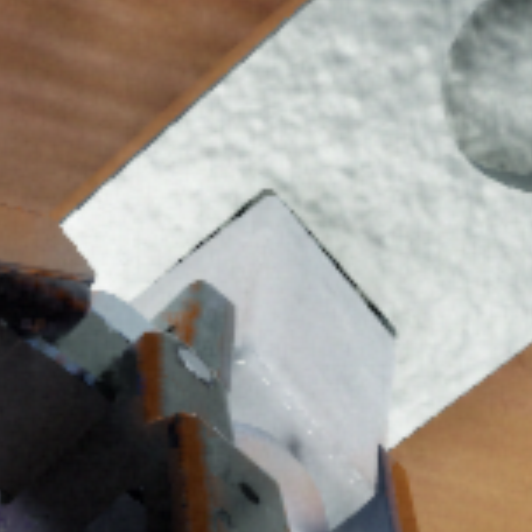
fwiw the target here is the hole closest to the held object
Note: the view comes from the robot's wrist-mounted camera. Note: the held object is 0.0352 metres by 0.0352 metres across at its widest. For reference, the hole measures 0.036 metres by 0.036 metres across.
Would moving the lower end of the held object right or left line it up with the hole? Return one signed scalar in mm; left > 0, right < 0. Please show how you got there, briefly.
Leading end at (257, 328), hole at (257, 326)
Gap along the axis ≈ 3.5 mm
Pushed straight in, it lands at (256, 322)
Its miss has a component of 0.1 px left
Scale that way ≈ 5.71 px/mm
Offset = 0.1 / 5.71 = 0.0 mm
Answer: 0.0
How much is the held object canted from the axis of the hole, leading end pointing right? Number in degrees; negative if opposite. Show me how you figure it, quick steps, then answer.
Leading end at (257, 328)
30 mm back along its center line: (244, 400)
If it were straight, that would be at (259, 392)
The difference has a component of 15.7 px left
At about 6.68 px/mm, that's 15.7 / 6.68 = 2.4 mm
Its back end leans asin(2.4 / 30) = 5° that way, so its leading end points right
Answer: 5
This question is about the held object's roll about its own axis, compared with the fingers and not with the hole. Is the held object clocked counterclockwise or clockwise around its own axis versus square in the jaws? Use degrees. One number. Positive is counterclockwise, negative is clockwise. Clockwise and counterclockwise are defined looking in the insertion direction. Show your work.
Across its leading end, its midline runs from (192, 251) to (319, 402)
Square in the fingers, that would run from (183, 259) to (328, 396)
So it's rolled about 7° clockwise
Answer: -7
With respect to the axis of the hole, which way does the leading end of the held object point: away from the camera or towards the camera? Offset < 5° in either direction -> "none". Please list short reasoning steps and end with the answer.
If it were straight, the held object would be seen about 19° from end-on
It's seen about 22° from end-on
Its back end leans 22 - 19 = 3° away from the camera, so its leading end points towards the camera
Answer: none
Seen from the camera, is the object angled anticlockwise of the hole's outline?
No
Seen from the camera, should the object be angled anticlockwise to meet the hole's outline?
Yes
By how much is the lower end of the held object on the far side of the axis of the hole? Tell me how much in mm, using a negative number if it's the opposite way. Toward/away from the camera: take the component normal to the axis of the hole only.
-0.8
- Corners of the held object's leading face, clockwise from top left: (115, 310), (273, 189), (401, 346), (241, 455)
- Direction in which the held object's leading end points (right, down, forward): [0.13, -0.37, 0.92]
